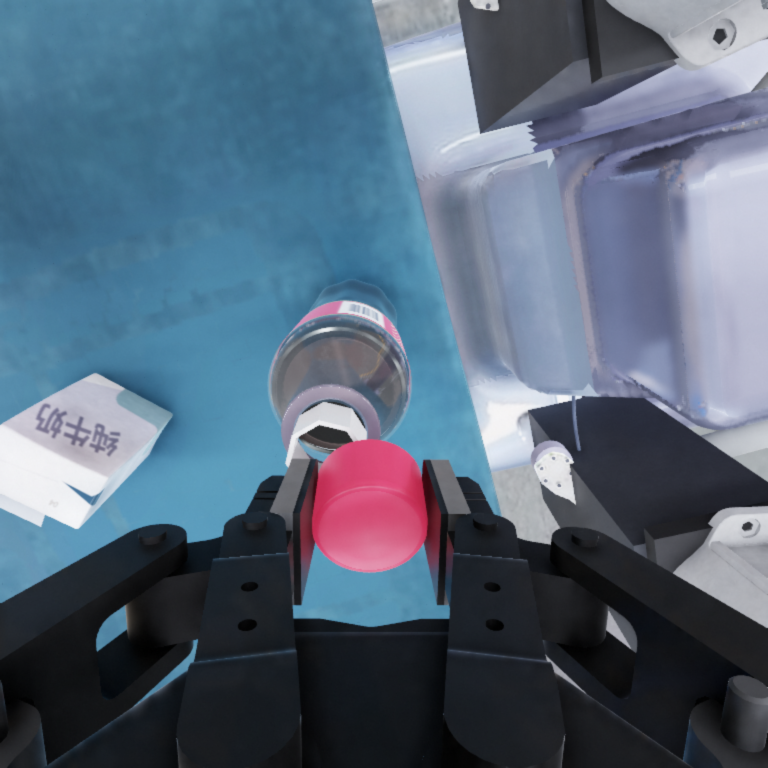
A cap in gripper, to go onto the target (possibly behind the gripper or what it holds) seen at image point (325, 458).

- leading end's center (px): (369, 483)
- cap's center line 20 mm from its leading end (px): (370, 531)
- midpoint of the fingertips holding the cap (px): (370, 501)
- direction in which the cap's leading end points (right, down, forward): [-0.03, -0.45, 0.89]
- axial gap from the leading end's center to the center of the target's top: 12.5 mm
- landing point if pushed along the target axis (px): (370, 465)

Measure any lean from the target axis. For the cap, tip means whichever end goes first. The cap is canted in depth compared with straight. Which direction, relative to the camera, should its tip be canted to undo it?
Away from the camera

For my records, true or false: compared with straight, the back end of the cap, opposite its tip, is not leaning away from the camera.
False

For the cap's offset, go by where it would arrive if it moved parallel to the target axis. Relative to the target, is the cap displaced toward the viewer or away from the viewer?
Away from the viewer

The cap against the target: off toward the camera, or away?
away
